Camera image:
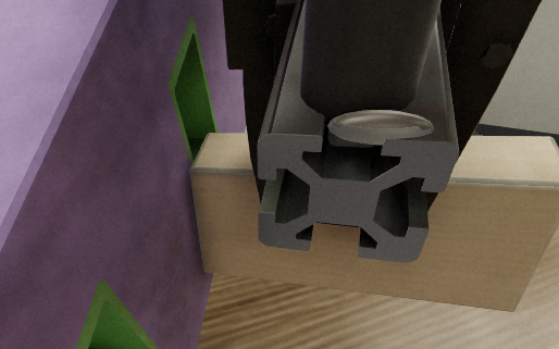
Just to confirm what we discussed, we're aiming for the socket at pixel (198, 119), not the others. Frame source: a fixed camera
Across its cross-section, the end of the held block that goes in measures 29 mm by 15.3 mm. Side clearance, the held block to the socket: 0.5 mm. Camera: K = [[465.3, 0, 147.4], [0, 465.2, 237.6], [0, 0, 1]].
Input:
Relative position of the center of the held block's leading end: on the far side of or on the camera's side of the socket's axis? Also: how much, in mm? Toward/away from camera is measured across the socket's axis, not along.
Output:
far side, 6.9 mm
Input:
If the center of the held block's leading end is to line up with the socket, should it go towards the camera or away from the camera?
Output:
towards
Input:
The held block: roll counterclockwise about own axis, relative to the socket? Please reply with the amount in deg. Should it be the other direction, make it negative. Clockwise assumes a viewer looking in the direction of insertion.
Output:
-17
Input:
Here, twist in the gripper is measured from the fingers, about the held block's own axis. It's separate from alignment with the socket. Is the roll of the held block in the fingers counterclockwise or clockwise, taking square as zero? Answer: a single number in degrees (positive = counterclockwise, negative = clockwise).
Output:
-7
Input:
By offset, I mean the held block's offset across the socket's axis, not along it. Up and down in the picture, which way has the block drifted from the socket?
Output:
Down
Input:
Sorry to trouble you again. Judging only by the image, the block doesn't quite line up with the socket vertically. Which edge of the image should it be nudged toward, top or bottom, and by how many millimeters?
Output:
Top, 18.1 mm
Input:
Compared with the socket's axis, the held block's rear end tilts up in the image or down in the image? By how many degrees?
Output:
0°
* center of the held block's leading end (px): [204, 204]
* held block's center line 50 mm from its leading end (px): [463, 222]
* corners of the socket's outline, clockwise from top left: [193, 30], [217, 139], [203, 194], [173, 91]
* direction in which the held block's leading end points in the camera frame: [-0.93, -0.10, 0.37]
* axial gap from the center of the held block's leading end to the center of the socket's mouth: 0.4 mm
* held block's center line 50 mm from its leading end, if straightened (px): [463, 221]
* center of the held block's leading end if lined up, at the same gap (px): [200, 119]
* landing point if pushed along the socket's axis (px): [203, 204]
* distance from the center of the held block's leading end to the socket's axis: 19.3 mm
